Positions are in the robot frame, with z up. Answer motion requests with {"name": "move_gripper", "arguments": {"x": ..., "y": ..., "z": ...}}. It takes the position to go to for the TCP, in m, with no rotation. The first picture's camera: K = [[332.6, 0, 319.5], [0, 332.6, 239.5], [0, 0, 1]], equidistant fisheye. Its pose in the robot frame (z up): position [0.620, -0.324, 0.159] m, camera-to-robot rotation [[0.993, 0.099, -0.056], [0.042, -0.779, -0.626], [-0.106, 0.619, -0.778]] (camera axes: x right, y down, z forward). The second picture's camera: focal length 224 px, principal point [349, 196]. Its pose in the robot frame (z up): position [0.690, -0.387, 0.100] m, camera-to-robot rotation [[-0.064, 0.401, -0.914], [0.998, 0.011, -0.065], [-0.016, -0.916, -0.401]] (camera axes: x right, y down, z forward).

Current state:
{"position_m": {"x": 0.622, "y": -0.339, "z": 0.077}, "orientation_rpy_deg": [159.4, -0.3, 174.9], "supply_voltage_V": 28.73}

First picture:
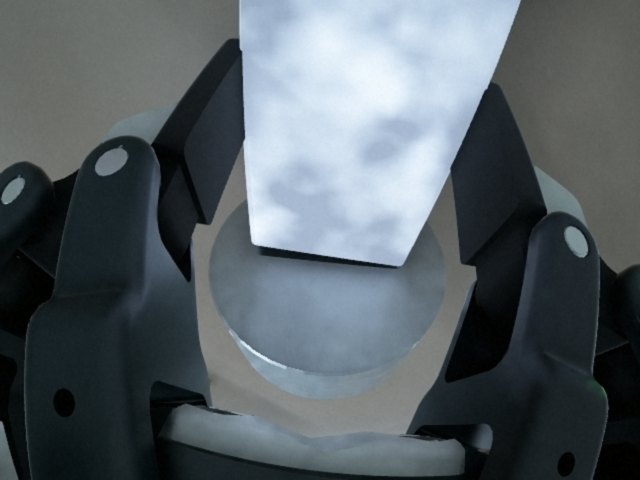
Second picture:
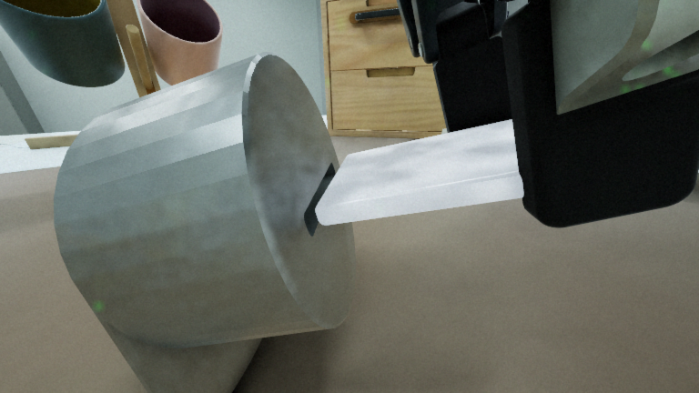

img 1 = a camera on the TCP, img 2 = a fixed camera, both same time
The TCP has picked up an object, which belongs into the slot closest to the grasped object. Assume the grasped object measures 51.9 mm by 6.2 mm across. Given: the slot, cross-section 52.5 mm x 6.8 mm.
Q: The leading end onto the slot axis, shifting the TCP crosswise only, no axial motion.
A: {"name": "move_gripper", "arguments": {"x": 0.622, "y": -0.339, "z": 0.075}}

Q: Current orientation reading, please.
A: [159.4, -0.3, 174.9]
